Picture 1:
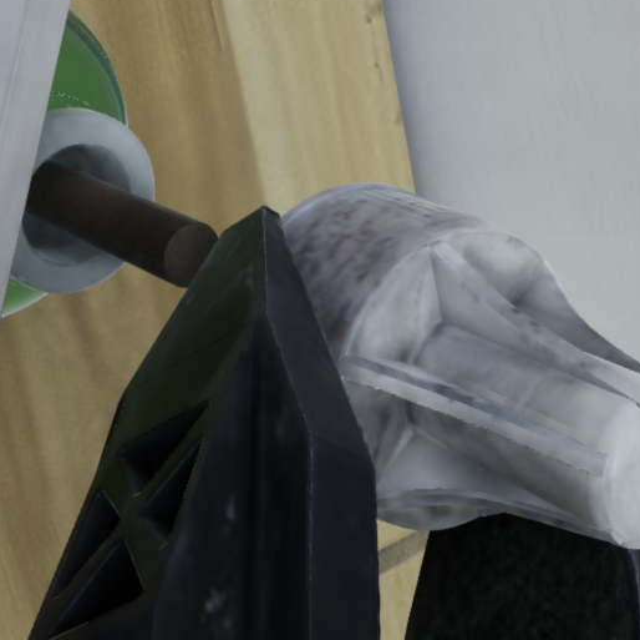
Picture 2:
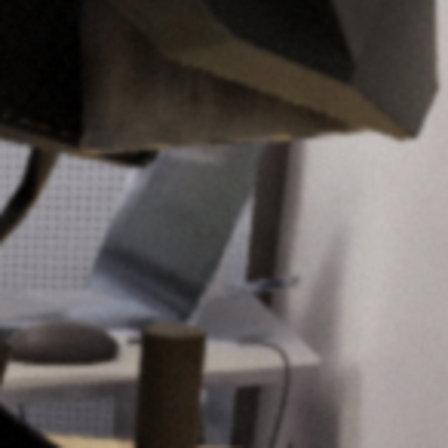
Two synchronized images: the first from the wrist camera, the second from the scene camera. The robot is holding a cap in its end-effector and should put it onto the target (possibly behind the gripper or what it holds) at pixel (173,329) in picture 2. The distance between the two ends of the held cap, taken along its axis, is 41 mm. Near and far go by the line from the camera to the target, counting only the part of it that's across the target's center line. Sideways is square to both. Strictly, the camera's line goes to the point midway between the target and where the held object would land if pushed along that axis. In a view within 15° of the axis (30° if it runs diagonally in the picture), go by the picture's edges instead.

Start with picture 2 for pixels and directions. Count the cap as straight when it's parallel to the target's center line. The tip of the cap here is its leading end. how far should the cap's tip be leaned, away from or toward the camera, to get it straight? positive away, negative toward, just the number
+5°
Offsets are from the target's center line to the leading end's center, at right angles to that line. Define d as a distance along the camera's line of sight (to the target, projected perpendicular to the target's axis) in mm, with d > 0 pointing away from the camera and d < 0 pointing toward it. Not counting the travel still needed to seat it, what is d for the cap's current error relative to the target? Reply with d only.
-3.0
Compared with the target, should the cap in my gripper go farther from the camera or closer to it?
It should go farther from the camera.
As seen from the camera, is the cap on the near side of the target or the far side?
near
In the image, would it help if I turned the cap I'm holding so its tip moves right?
No
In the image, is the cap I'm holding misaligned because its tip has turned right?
Yes
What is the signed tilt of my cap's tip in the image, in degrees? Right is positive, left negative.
5°
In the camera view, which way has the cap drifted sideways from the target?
To the right
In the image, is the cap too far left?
No
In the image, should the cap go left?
Yes
